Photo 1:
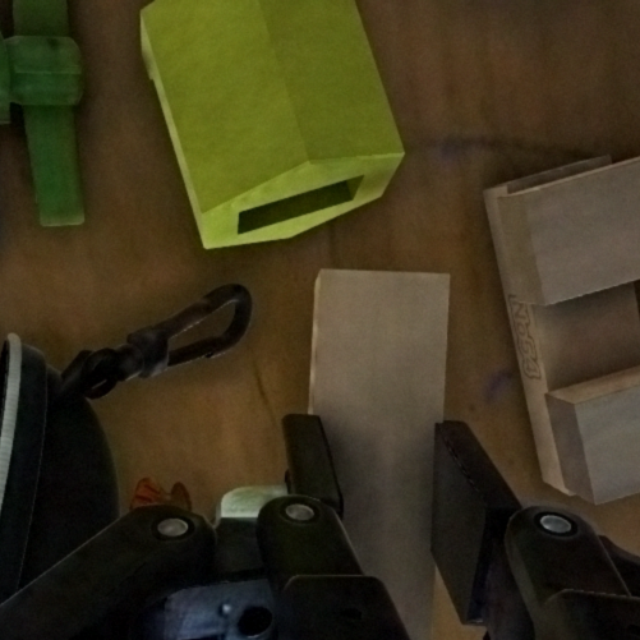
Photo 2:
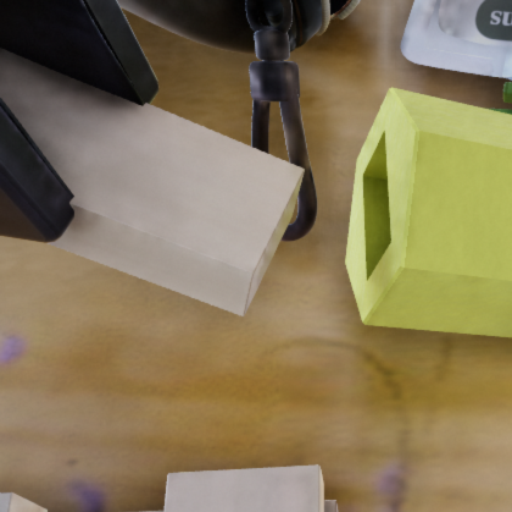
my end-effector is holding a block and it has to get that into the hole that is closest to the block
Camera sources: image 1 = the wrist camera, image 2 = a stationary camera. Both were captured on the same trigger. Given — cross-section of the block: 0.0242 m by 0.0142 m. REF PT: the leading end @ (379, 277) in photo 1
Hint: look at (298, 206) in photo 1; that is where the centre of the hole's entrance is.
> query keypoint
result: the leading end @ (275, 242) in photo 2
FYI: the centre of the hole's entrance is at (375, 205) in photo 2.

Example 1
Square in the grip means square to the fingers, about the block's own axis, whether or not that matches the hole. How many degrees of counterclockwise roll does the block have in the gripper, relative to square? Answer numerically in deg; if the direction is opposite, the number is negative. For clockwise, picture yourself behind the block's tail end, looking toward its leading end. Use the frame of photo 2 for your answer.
+3.5
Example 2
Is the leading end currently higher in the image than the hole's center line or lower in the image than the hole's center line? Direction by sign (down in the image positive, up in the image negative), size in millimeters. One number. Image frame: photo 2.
+9
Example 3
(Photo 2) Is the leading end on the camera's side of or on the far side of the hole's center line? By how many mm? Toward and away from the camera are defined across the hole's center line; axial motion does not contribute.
camera's side, 6 mm
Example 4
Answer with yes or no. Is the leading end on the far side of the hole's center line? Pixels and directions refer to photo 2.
no
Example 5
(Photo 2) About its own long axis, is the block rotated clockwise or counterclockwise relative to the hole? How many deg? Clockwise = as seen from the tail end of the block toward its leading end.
counterclockwise, 2.7 deg
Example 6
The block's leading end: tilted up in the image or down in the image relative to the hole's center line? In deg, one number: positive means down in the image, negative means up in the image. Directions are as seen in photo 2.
+14.3
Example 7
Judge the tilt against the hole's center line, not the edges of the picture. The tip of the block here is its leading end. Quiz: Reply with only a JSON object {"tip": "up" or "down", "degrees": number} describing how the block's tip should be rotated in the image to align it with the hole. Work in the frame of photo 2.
{"tip": "up", "degrees": 14.3}
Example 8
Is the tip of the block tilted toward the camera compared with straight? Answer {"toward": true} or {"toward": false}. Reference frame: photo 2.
{"toward": true}
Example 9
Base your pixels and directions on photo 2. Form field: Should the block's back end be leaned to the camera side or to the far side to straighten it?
The back end should be leaned 14.0° to the camera side.
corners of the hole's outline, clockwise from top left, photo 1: (239, 212), (364, 174), (352, 200), (237, 234)
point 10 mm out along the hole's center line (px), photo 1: (312, 252)
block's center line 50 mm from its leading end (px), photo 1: (366, 530)
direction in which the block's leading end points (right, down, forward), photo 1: [0.06, -1.00, 0.03]
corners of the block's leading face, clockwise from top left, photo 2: (305, 168), (292, 216), (243, 317), (253, 274)
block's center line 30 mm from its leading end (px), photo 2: (101, 173)
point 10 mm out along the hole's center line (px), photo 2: (323, 197)
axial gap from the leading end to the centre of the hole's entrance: 19 mm
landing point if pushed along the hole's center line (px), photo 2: (378, 255)
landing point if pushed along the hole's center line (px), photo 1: (351, 189)
